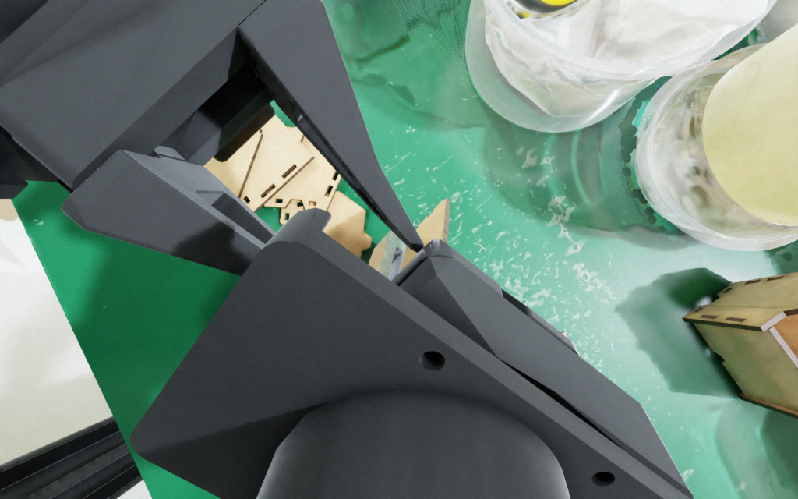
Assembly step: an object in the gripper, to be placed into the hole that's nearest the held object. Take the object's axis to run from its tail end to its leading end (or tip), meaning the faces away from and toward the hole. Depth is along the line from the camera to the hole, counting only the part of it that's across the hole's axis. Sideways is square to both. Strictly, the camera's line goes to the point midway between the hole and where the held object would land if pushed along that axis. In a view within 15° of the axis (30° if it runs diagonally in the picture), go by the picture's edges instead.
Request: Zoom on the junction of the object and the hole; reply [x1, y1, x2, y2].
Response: [350, 180, 530, 360]
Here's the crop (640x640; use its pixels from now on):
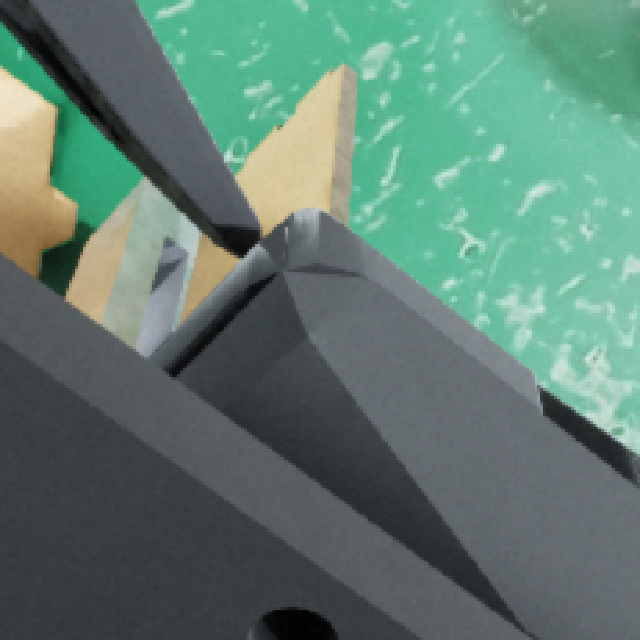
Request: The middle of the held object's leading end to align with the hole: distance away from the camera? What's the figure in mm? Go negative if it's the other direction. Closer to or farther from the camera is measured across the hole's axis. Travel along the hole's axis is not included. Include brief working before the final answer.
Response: Leading end at [193, 303], hole at [152, 347]
Gap along the axis ≈ 5.6 mm
Pushed straight in, it lands at [168, 329]
Its miss has a component of 24.1 px further from the camera
Scale that way ≈ 3.48 px/mm
Offset = 24.1 / 3.48 = 6.9 mm
Final answer: -6.9
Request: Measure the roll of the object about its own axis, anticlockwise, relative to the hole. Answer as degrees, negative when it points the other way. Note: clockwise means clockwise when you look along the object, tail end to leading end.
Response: 1
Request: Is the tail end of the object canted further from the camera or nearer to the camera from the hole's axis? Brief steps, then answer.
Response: If it were straight, the object would be seen about 64° from end-on
It's seen about 60° from end-on
Its tail end leans 64 - 60 = 4° nearer to the camera, so its leading end points further from the camera
Final answer: Nearer
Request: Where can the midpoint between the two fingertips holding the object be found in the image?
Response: [283, 269]
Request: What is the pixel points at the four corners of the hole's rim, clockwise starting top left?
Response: [165, 235], [189, 253], [133, 496], [101, 473]
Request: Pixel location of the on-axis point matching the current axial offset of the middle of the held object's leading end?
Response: [177, 320]
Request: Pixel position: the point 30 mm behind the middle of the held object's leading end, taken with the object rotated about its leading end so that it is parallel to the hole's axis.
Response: [339, 152]
